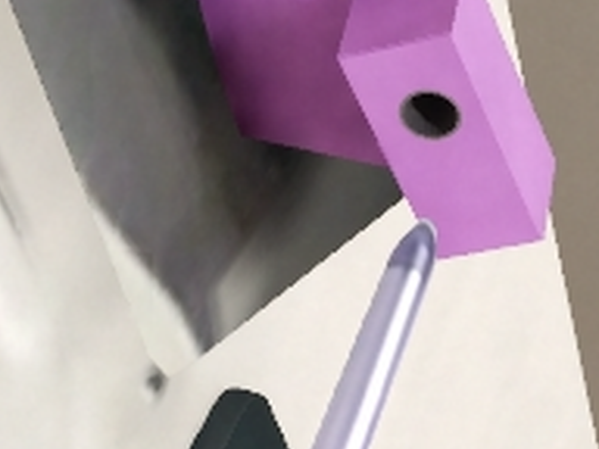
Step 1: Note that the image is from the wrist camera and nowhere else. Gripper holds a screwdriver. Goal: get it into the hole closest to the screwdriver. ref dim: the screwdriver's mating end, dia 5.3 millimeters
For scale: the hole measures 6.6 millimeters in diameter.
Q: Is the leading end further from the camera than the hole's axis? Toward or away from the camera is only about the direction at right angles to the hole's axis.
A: yes

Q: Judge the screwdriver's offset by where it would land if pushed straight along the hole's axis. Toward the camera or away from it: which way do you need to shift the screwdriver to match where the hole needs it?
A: Toward

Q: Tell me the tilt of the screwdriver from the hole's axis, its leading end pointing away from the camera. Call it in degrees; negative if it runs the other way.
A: +8.6

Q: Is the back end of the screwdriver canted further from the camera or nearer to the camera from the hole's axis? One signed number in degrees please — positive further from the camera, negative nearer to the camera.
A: -8.6

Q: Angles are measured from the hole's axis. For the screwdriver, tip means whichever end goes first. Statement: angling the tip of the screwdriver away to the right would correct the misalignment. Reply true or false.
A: false

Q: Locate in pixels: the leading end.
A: (426,226)

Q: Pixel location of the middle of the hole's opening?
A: (430,115)

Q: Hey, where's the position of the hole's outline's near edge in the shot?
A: (434,93)

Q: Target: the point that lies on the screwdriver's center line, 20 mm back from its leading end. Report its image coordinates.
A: (388,324)

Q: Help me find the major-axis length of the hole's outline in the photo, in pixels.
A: 56

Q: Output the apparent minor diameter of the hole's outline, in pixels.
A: 43

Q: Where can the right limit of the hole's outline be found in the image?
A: (457,121)

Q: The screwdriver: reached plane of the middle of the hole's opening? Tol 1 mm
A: no

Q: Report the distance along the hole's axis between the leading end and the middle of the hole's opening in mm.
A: 12.0 mm

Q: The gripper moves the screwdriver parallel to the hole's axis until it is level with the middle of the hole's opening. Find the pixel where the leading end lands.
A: (440,160)

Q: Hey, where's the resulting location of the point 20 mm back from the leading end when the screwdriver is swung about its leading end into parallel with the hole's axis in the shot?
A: (401,348)

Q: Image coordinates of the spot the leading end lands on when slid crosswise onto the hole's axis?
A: (416,180)
